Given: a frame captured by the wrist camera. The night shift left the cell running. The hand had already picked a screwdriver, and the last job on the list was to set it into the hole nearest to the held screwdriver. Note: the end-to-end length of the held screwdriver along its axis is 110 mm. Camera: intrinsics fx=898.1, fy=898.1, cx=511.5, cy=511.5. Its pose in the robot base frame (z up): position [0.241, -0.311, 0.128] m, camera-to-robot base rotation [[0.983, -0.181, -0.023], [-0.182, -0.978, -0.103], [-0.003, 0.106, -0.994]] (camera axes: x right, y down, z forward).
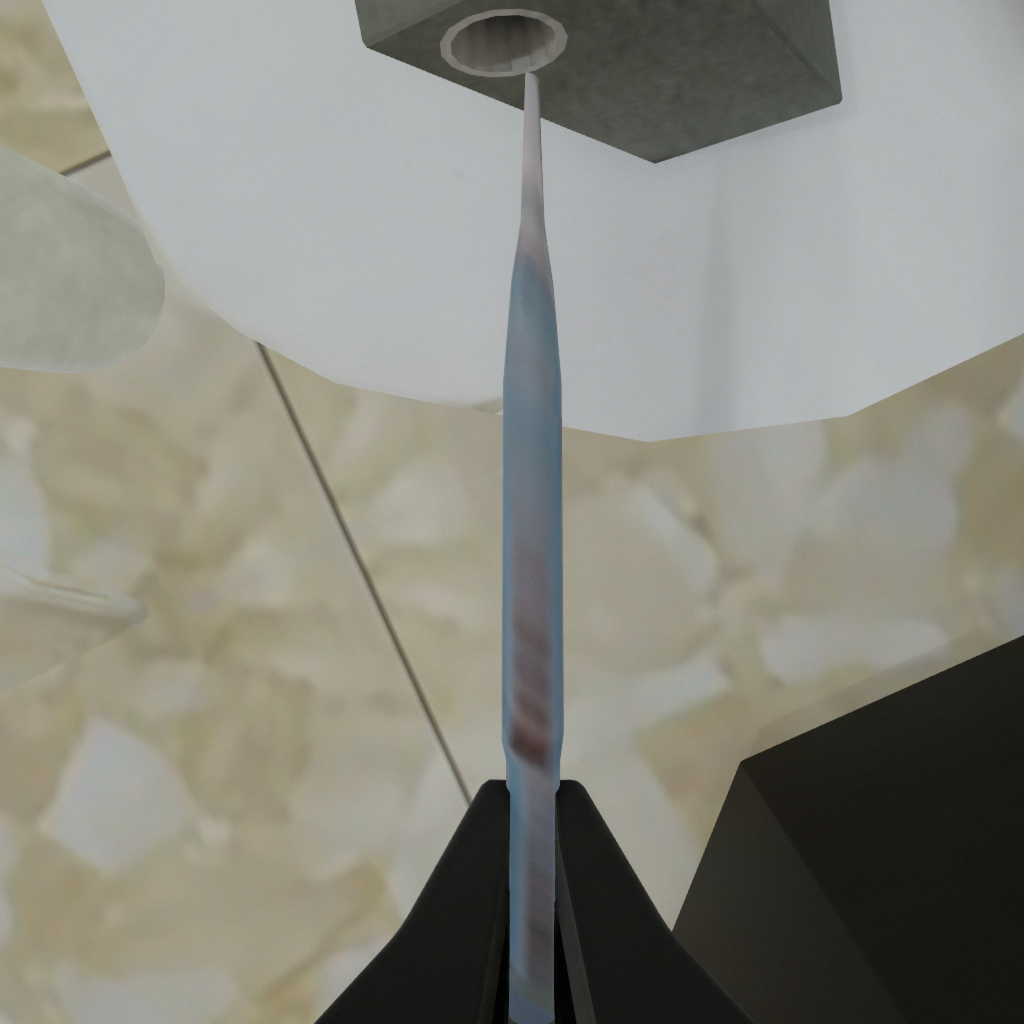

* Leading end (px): [532, 77]
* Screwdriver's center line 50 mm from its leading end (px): [531, 546]
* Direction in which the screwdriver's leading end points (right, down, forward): [0.00, -0.99, -0.11]
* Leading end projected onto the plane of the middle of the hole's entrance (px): [524, 35]
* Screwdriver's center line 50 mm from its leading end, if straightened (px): [612, 538]
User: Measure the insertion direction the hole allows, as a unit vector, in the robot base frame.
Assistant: [0.00, 1.00, 0.00]
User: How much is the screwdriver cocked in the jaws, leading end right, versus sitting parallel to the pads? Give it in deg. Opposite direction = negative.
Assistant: 0
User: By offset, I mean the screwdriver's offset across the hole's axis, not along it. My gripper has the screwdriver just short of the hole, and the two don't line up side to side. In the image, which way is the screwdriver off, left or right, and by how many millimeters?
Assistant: Right, 2.3 mm
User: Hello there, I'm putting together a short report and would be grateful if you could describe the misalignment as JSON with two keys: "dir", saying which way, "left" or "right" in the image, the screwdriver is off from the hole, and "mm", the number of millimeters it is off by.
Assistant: {"dir": "right", "mm": 2.3}
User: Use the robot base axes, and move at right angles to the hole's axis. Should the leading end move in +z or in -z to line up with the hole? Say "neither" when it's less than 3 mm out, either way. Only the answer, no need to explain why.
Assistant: neither
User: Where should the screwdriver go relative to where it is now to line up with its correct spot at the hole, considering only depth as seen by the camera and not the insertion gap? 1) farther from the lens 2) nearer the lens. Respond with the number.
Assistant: 1
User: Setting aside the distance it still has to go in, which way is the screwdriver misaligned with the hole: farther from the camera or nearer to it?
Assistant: Nearer
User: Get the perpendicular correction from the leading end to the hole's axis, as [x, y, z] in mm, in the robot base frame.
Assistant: [-2.2, 0.0, -1.6]
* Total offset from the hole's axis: 2.7 mm
